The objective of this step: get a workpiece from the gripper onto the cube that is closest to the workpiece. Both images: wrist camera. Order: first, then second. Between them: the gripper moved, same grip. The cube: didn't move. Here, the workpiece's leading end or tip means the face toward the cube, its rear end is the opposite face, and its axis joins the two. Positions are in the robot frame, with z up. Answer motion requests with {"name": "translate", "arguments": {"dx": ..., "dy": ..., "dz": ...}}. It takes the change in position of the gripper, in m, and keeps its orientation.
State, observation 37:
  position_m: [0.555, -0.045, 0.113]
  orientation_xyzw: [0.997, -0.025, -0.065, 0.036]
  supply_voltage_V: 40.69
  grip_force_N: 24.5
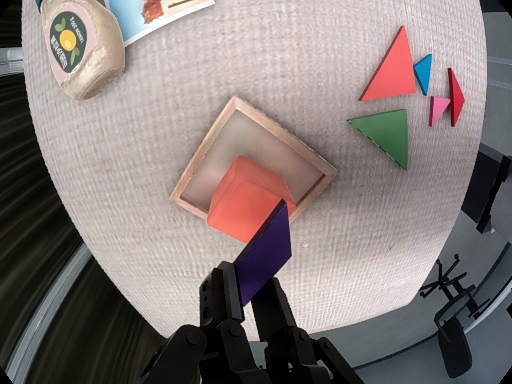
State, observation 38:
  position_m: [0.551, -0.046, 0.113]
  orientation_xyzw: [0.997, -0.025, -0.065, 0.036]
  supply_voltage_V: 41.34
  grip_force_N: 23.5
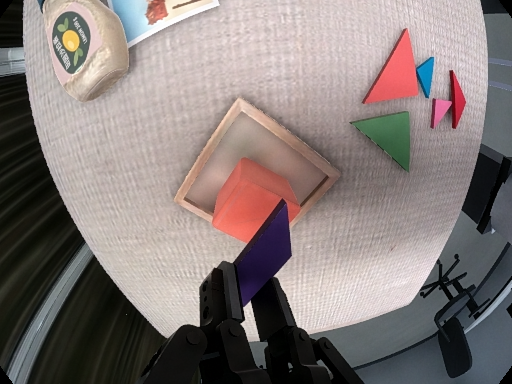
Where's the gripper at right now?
[0.551, -0.046, 0.113]

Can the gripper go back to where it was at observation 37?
{"name": "translate", "arguments": {"dx": 0.004, "dy": 0.001, "dz": 0.000}}

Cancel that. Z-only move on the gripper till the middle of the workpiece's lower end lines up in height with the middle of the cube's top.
{"name": "translate", "arguments": {"dx": 0.000, "dy": 0.000, "dz": -0.047}}
